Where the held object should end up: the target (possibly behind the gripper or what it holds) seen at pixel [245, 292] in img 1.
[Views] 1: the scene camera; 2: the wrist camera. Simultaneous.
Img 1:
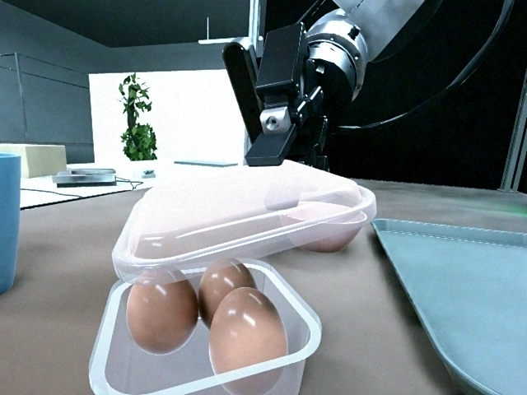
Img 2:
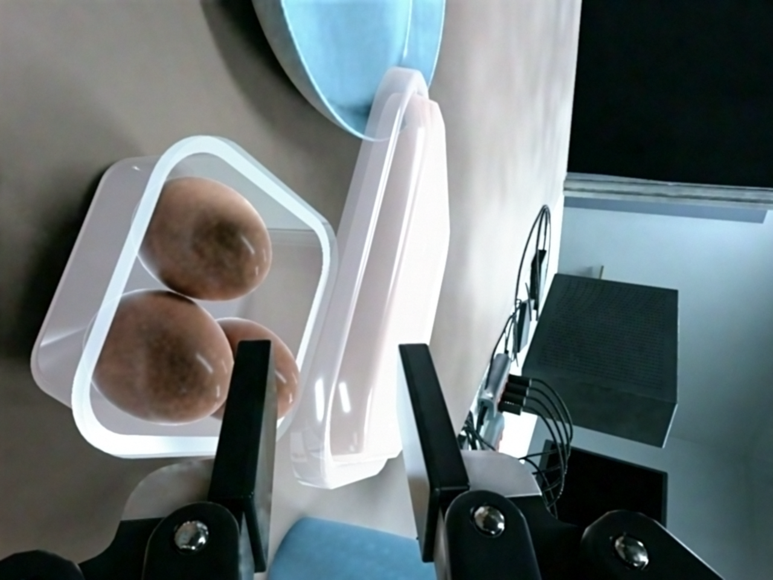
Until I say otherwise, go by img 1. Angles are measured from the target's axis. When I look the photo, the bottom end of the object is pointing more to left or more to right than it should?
right
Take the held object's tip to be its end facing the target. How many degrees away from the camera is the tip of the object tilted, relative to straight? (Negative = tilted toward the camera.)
7°
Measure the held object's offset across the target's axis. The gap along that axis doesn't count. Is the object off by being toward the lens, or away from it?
Away from the lens, 3.0 mm.
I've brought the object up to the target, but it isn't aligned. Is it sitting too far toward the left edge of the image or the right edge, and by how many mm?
The left edge, 4.6 mm
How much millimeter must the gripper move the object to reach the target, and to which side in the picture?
4.6 mm to the right
